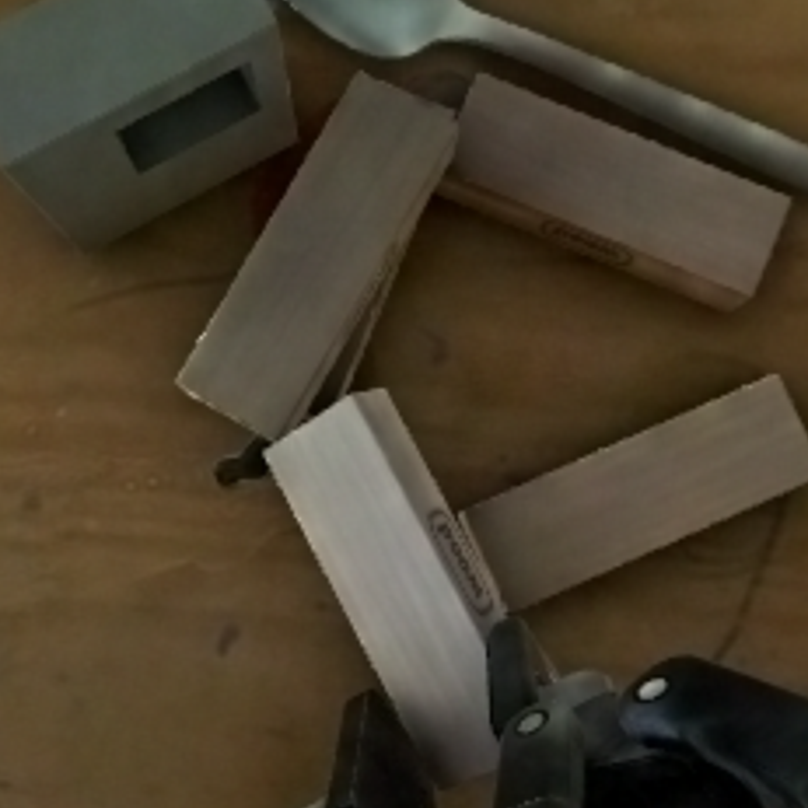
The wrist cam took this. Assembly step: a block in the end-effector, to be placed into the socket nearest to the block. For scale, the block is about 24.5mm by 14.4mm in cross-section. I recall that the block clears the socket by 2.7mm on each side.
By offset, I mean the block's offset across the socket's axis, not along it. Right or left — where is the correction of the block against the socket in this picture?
Right

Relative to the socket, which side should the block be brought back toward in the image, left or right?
Right

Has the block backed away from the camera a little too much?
Yes
